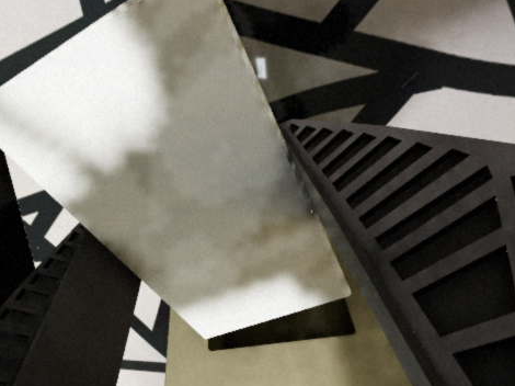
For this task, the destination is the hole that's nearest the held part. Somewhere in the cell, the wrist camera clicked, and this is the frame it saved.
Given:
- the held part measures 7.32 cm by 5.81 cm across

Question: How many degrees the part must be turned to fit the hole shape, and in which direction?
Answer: 7° clockwise
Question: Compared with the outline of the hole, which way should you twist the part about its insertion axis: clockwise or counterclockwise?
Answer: Twist it clockwise.
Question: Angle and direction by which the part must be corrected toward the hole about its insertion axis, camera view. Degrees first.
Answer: 7° clockwise
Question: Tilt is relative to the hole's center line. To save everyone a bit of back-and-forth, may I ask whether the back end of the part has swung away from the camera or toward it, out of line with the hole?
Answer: Away
